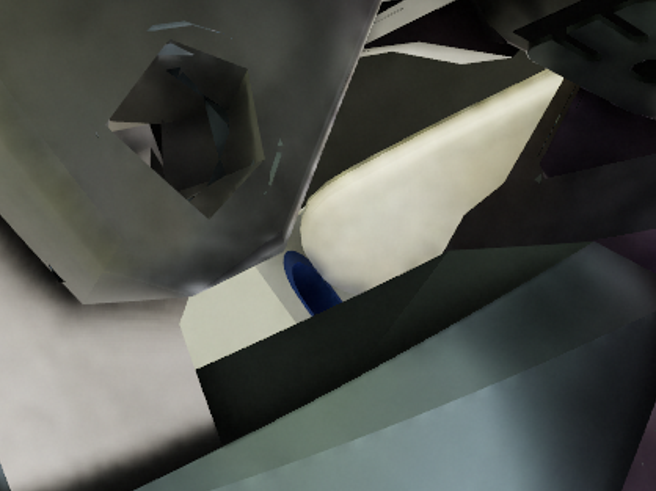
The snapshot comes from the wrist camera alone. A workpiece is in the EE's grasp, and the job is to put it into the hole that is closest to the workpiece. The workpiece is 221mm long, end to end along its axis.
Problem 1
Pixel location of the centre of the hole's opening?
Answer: (332, 316)

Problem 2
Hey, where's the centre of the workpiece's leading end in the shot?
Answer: (314, 264)

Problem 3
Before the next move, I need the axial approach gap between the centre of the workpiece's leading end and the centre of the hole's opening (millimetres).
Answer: 2.5 mm

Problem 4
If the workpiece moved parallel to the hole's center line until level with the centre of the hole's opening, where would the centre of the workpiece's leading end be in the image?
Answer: (306, 268)

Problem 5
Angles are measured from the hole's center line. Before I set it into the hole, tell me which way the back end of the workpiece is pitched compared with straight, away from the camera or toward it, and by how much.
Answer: Away from the camera by 7°
